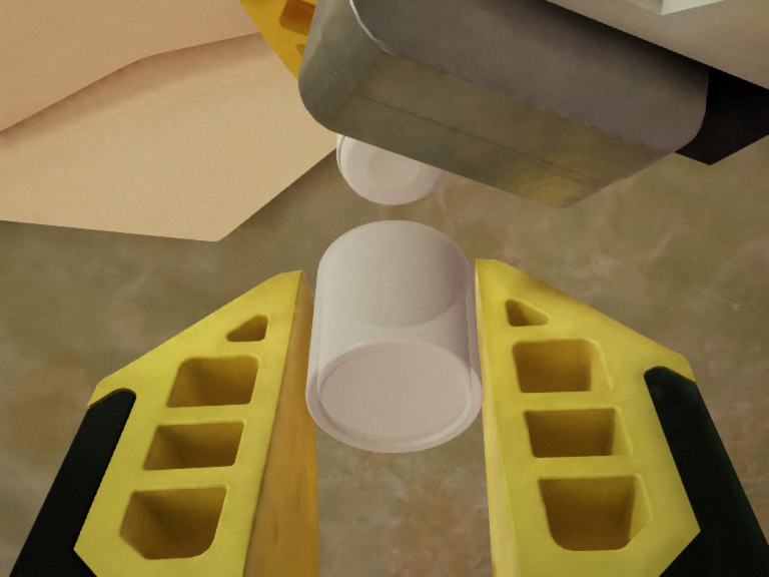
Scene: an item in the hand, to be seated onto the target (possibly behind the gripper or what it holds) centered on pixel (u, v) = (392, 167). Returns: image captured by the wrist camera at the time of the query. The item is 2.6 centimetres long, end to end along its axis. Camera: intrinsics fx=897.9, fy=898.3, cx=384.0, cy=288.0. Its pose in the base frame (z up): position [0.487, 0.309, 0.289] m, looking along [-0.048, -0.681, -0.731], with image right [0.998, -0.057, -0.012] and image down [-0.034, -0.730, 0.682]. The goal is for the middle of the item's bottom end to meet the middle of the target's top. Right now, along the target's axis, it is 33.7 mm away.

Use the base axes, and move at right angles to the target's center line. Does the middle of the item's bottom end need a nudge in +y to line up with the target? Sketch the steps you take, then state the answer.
Move right ≈ -0.4 mm, along [1.00, -0.06, 0.00]
Move away from the camera ≈ 1.6 mm, along [-0.06, -1.00, 0.00]
y: -0.4 × -0.06 + 1.6 × -1.0 = -1.6 mm
Answer: no
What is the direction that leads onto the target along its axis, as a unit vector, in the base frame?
[0.00, 0.00, -1.00]
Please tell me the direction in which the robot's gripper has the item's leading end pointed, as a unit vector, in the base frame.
[-0.01, 0.01, -1.00]
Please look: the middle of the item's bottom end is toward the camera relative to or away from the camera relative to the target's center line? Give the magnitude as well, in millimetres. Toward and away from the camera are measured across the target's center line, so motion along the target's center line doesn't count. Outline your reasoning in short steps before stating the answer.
Leading end at [394, 278], target at [392, 167]
Gap along the axis ≈ 33.7 mm
Pushed straight on, it lands at [394, 160]
Its miss has a component of 6.8 px toward the camera
Scale that way ≈ 4.25 px/mm
Offset = 6.8 / 4.25 = 1.6 mm
Answer: toward, 1.6 mm
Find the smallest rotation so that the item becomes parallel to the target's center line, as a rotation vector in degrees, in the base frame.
[-1, 0, 0]
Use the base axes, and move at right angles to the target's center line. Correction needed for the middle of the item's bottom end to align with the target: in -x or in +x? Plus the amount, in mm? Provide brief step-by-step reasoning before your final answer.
Move right ≈ -0.4 mm, along [1.00, -0.06, 0.00]
Move away from the camera ≈ 1.6 mm, along [-0.06, -1.00, 0.00]
x: -0.4 × 1.0 + 1.6 × -0.06 = -0.5 mm
Answer: -x, 0.5 mm
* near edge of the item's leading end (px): [394, 218]
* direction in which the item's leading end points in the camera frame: [0.01, -0.69, 0.72]
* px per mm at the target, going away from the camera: 4.2
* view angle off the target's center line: 35°
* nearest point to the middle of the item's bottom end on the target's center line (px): [391, 285]
